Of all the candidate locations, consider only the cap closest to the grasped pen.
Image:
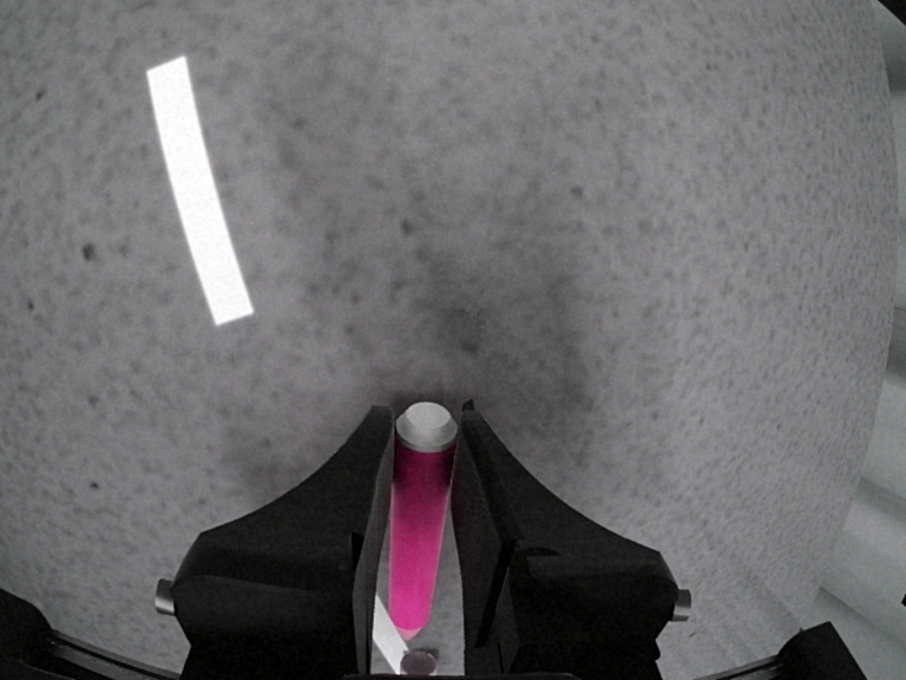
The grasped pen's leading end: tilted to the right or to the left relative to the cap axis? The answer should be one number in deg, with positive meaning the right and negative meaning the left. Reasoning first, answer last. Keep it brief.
Leading end at [407, 637]
50 mm back along its center line: [412, 575]
If it were straight, that would be at [411, 553]
The difference has a component of 2.7 px to the right
At about 2.91 px/mm, that's 2.7 / 2.91 = 0.9 mm
Its tail end leans asin(0.9 / 50) = 1° that way, so its leading end points to the left
=> -1
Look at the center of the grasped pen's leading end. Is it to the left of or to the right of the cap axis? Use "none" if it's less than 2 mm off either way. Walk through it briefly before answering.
Leading end at [407, 637], cap at [418, 664]
Gap along the axis ≈ 16.9 mm
Pushed straight in, it lands at [406, 659]
Its miss has a component of 12.9 px to the left
Scale that way ≈ 2.3 px/mm
Offset = 12.9 / 2.3 = 5.6 mm
=> Left
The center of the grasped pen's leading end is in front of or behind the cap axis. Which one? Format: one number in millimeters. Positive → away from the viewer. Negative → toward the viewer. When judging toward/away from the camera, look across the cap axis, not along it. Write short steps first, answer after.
Leading end at [407, 637], cap at [418, 664]
Gap along the axis ≈ 16.9 mm
Pushed straight in, it lands at [406, 659]
Its miss has a component of 4.5 px away from the viewer
Scale that way ≈ 1.76 px/mm
Offset = 4.5 / 1.76 = 2.6 mm
=> 2.6
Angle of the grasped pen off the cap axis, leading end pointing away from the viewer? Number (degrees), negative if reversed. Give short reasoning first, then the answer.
If it were straight, the grasped pen would be seen about 37° from end-on
It's seen about 26° from end-on
Its tail end leans 37 - 26 = 11° toward the viewer, so its leading end points away from the viewer
=> 11
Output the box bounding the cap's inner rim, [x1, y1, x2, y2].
[401, 652, 435, 677]
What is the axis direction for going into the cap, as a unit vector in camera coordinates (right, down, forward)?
[-0.09, 0.96, 0.28]
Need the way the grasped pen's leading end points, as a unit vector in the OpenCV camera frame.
[-0.11, 0.88, 0.47]
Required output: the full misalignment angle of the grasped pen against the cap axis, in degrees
12
